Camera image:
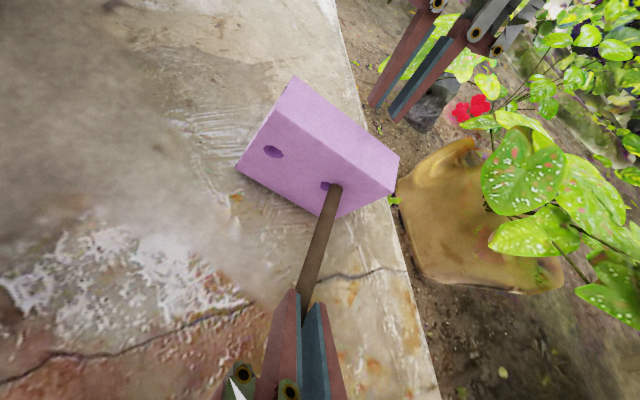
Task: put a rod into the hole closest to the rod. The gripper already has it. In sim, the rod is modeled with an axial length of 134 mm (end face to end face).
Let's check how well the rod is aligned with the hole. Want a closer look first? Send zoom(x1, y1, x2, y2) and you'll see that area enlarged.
zoom(270, 160, 370, 260)
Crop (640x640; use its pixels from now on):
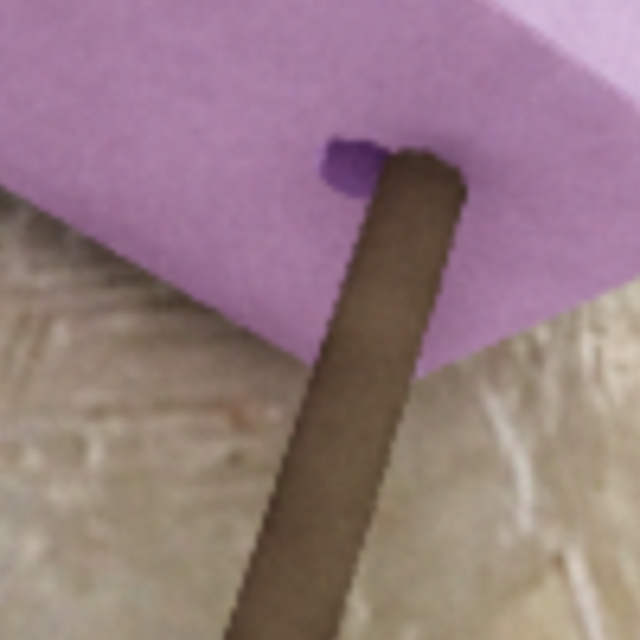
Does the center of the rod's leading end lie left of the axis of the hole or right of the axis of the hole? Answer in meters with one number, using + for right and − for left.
0.007
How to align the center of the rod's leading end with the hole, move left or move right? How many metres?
left, 0.007 m
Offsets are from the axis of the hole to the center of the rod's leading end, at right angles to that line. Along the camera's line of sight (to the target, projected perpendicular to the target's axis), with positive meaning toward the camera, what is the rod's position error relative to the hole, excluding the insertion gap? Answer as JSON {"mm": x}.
{"mm": 6}
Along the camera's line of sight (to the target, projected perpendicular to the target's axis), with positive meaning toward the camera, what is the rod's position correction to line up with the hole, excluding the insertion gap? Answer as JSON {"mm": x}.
{"mm": -6}
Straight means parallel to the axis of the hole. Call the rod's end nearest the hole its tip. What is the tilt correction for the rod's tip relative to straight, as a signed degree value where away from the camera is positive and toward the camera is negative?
-7°
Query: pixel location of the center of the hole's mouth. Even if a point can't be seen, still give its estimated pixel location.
(370, 174)
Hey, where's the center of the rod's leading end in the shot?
(425, 176)
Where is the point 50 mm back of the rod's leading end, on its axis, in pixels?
(331, 474)
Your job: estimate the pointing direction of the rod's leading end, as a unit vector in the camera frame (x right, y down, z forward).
[0.26, -0.74, 0.62]
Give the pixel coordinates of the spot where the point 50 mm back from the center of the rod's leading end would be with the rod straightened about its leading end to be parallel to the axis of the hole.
(324, 498)
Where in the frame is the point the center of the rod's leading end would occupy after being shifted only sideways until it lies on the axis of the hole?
(368, 181)
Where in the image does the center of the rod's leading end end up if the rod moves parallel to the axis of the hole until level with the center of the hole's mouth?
(427, 168)
